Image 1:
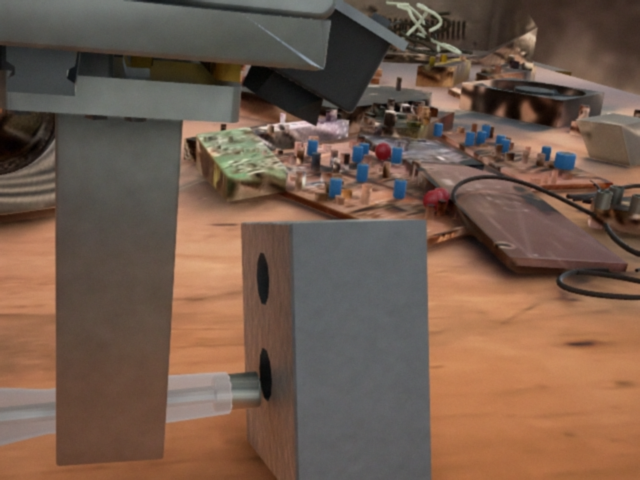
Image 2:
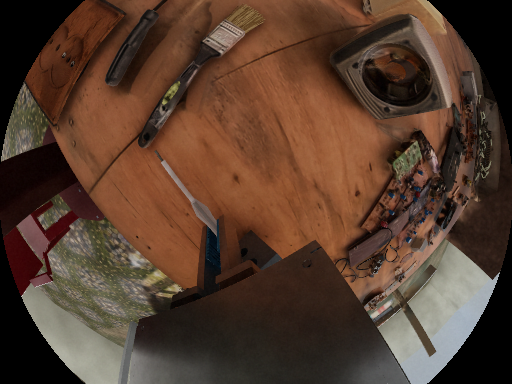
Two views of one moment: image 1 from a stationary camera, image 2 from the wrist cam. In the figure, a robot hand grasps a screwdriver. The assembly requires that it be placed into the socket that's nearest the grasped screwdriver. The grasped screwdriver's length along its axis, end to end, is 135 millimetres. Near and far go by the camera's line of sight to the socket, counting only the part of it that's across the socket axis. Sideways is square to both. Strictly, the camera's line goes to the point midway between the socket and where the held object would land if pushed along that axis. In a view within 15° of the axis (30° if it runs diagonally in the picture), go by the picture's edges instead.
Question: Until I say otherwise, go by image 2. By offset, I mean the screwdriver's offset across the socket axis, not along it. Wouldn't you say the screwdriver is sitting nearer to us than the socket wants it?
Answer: No
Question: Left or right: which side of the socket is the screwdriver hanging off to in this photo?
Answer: left
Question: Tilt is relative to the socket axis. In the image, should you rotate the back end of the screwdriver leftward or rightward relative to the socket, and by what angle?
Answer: Leftward, 2°
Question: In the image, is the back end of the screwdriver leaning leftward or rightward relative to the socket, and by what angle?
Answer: Rightward, 2°
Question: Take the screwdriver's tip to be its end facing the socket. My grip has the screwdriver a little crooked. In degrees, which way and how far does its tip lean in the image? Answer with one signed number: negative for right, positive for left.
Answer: 2°
